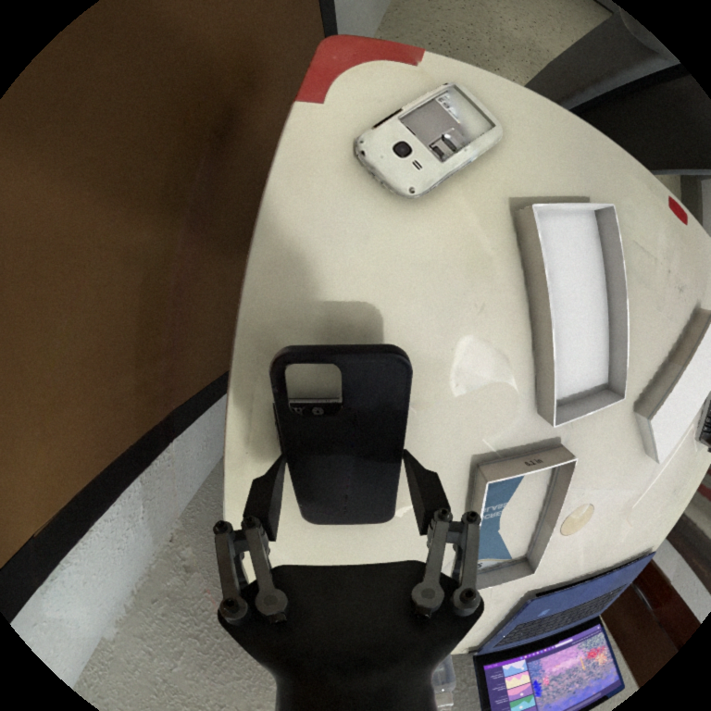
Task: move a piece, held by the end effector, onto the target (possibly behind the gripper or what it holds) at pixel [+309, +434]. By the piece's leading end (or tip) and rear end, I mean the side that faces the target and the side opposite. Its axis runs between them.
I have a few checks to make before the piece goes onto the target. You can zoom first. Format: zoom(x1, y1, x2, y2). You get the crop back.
zoom(190, 310, 500, 620)
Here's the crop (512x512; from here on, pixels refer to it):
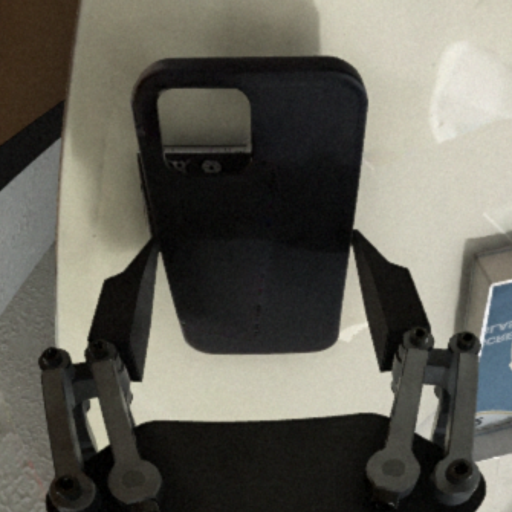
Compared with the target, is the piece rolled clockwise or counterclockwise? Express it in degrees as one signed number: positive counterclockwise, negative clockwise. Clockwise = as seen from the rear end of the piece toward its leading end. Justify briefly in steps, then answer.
Across its leading end, its midline runs from [164, 234] to [347, 228]
Matched to the target, that would run from [164, 234] to [347, 228]
So it's rolled about 0°
Answer: 0
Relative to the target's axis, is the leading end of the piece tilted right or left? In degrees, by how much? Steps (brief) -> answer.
Leading end at [255, 233]
10 mm back along its center line: [256, 251]
If it were straight, that would be at [254, 247]
The difference has a component of 3.0 px right
At about 2.63 px/mm, that's 3.0 / 2.63 = 1.1 mm
Its rear end leans asin(1.1 / 10) = 6° that way, so its leading end points left
Answer: left, 6°
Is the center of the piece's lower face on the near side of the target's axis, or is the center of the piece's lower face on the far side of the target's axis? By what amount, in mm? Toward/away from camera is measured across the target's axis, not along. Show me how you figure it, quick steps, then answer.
Leading end at [255, 233], target at [197, 205]
Gap along the axis ≈ 22.9 mm
Pushed straight on, it lands at [258, 205]
Its miss has a component of 12.8 px to the near side
Scale that way ≈ 1.96 px/mm
Offset = 12.8 / 1.96 = 6.5 mm
Answer: near side, 6.5 mm
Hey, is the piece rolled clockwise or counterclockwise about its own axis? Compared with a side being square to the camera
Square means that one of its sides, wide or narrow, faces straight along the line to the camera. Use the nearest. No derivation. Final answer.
counterclockwise
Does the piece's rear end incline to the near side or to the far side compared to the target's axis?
far side
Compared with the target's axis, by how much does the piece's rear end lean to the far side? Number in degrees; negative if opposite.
+14
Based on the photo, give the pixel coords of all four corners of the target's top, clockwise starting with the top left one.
[134, 149], [253, 149], [258, 255], [149, 253]
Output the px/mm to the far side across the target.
1.9
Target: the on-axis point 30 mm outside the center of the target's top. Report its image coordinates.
[185, 242]
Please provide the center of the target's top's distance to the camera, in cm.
22.3 cm
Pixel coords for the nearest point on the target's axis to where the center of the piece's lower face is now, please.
[188, 232]
